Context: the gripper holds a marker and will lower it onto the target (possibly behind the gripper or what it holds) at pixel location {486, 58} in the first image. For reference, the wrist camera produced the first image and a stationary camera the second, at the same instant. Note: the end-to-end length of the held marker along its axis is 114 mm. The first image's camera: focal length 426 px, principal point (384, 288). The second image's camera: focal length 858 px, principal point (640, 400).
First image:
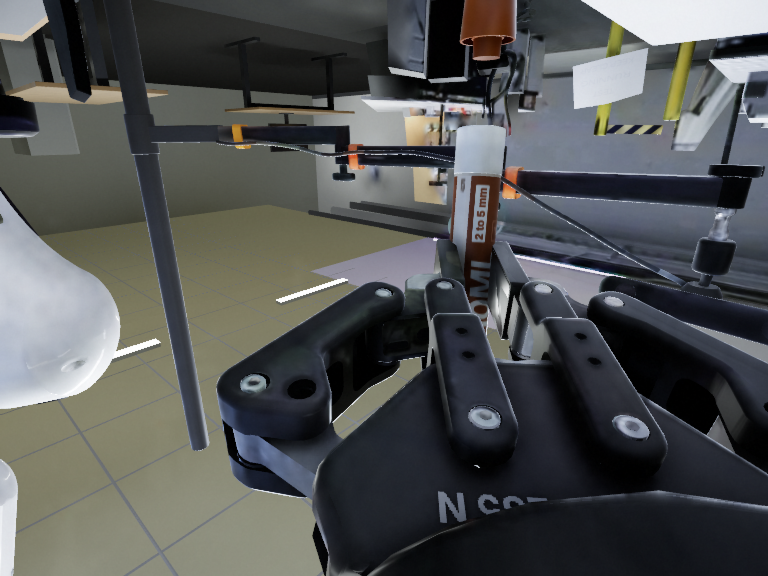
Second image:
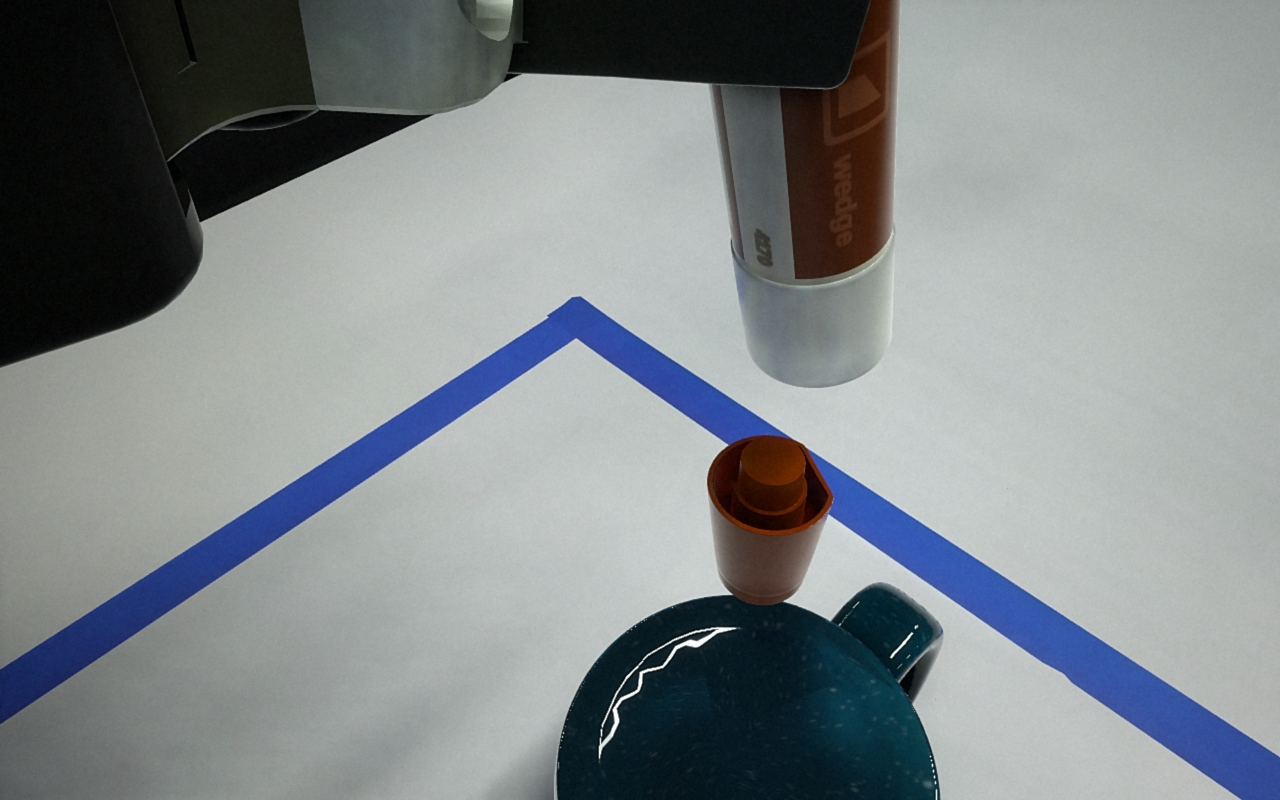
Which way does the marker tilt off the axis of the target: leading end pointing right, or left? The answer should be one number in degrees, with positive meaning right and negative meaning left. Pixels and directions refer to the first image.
0.8

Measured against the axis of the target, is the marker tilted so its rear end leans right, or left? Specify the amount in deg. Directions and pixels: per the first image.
Left, 0.8 degrees

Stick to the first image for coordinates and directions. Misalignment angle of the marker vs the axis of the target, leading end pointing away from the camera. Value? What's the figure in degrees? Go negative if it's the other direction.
9.7

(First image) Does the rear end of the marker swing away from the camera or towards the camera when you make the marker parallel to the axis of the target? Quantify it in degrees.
Away, 9.7 degrees

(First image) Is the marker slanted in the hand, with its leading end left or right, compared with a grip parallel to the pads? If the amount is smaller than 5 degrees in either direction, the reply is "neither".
neither

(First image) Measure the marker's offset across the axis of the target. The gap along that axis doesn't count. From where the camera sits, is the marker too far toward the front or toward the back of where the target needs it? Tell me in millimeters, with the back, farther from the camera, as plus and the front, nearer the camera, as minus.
+4.0 mm
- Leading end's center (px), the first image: (481, 129)
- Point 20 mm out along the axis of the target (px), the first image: (481, 120)
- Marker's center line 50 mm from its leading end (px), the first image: (470, 262)
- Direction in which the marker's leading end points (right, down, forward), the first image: [0.05, -0.98, -0.18]
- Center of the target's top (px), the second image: (772, 459)
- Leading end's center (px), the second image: (817, 334)
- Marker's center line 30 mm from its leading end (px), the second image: (804, 123)
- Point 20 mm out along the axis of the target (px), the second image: (784, 358)
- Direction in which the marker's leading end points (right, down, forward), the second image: [0.20, 0.63, 0.75]
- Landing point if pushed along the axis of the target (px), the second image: (799, 453)
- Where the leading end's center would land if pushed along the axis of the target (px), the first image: (486, 60)
